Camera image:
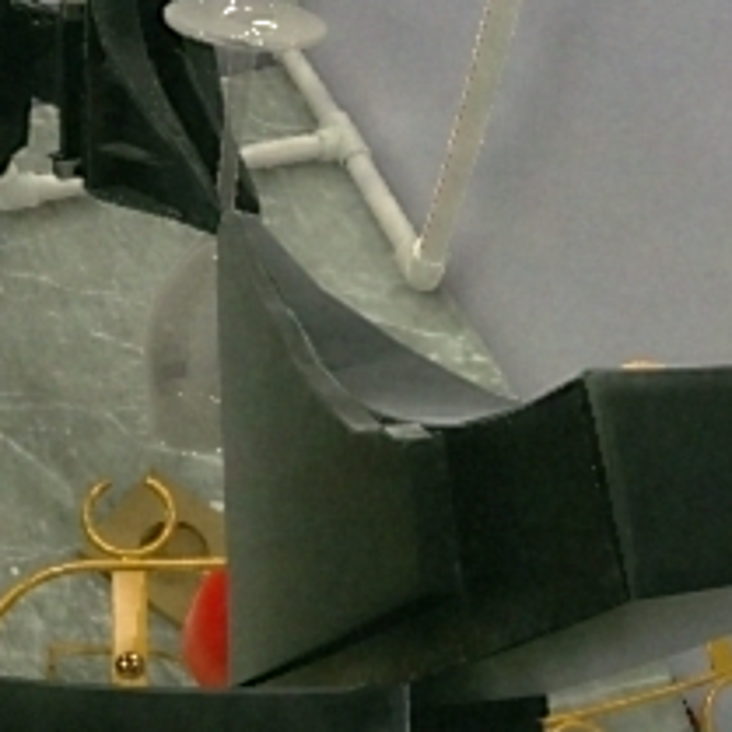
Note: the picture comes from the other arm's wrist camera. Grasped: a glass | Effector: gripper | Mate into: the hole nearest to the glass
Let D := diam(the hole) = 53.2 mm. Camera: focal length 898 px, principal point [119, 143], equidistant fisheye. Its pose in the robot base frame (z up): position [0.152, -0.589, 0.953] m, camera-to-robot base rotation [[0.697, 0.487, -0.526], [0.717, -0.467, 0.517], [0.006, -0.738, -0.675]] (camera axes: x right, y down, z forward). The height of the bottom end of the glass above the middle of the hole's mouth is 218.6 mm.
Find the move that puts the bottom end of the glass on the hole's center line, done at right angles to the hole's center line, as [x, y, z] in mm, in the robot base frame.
[-8.6, 11.4, 0.0]
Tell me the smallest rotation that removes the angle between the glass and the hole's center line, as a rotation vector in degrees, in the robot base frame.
[15, 10, 0]
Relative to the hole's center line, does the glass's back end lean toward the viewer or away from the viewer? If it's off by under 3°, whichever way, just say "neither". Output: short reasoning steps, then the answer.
If it were straight, the glass would be seen about 30° from end-on
It's seen about 48° from end-on
Its back end leans 48 - 30 = 18° away from the viewer, so its lower end points toward the viewer
=> Away
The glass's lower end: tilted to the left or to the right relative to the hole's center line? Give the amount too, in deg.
Left, 1°
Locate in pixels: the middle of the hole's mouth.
[172, 552]
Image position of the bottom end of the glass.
[192, 423]
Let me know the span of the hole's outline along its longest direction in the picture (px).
73 px
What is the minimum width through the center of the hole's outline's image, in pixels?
65 px
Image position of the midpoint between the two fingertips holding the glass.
[239, 199]
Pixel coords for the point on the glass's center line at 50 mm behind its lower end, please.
[204, 349]
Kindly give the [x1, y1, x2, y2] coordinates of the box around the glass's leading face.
[145, 393, 239, 456]
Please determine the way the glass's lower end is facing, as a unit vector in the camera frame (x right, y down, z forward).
[-0.07, 0.90, 0.42]
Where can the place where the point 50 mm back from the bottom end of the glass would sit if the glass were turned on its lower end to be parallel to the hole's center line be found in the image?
[199, 372]
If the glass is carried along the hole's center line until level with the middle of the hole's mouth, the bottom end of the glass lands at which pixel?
[170, 569]
